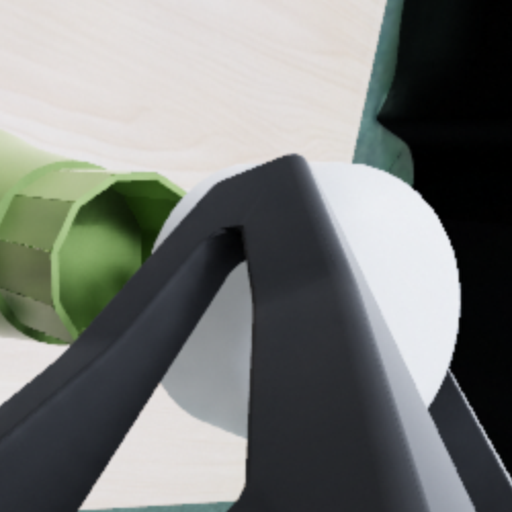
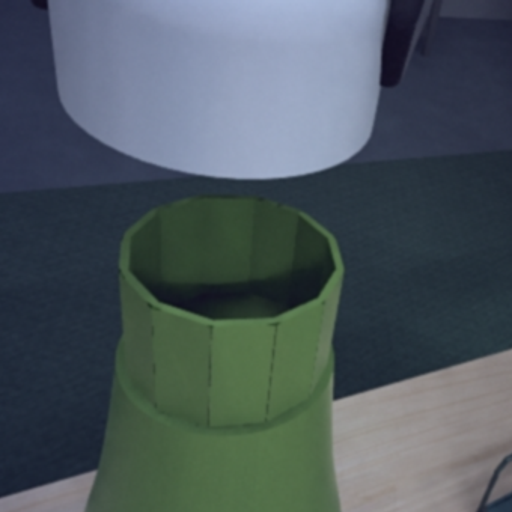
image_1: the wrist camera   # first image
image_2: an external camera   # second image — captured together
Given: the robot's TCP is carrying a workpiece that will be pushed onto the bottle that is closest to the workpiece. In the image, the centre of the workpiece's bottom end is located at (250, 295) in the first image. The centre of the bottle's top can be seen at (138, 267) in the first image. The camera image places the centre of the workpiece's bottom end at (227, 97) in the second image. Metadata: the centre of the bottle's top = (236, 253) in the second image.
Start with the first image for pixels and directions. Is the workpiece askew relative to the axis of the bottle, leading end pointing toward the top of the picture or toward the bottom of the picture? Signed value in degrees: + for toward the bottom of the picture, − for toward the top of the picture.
1.1
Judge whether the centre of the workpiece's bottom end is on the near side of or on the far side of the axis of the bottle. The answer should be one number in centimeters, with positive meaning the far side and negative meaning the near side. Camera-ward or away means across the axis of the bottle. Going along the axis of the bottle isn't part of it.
0.25
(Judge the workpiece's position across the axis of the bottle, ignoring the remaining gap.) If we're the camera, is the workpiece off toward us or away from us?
away from us
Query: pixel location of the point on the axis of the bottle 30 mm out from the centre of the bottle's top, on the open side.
(241, 291)
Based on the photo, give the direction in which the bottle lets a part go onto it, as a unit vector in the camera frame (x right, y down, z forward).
[-0.66, -0.12, 0.74]
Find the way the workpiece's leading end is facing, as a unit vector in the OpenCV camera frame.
[-0.67, -0.11, 0.73]
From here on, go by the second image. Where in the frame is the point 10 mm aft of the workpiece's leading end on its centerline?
(230, 32)
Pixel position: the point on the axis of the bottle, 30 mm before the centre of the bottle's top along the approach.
(245, 96)
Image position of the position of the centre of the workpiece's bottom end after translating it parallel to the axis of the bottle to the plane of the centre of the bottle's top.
(221, 253)
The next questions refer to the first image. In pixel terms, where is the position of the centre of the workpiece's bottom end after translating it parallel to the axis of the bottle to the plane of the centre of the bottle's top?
(148, 272)
